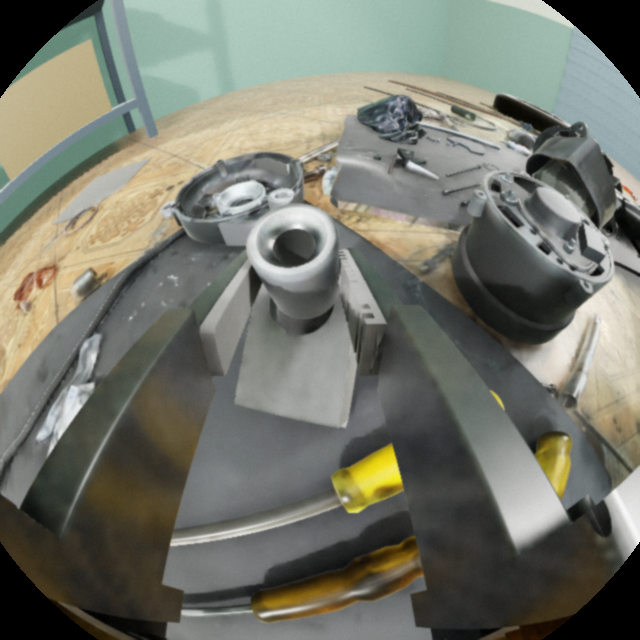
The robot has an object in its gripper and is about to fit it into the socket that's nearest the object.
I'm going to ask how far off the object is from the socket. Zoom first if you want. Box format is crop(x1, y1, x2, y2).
crop(230, 220, 400, 390)
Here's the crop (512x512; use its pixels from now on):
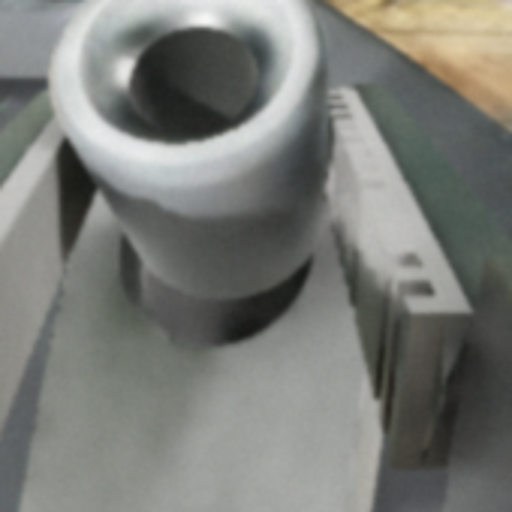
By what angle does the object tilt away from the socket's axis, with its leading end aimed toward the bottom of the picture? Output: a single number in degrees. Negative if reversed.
3
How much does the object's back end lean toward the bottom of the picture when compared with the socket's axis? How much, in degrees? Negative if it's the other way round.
-3
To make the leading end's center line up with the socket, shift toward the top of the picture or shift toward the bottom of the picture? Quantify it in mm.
2.9 mm down
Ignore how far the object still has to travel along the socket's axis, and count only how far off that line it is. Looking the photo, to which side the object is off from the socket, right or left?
Right
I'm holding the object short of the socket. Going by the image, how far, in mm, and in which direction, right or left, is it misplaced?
4.4 mm, right
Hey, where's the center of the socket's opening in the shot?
(213, 246)
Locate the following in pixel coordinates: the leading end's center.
(226, 201)
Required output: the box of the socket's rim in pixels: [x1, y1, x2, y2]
[120, 152, 314, 347]
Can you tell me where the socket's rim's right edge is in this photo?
(314, 238)
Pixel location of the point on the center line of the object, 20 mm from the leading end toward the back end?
(205, 125)
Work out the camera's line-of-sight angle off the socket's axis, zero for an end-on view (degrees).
25
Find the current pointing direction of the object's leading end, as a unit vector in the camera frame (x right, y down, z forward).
[0.06, 0.30, 0.95]
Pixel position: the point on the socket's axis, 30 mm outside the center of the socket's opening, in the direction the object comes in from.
(133, 162)
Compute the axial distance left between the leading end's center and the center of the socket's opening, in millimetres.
9.0
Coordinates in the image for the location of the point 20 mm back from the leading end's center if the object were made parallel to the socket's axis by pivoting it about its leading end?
(175, 137)
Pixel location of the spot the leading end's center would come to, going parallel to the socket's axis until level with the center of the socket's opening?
(244, 224)
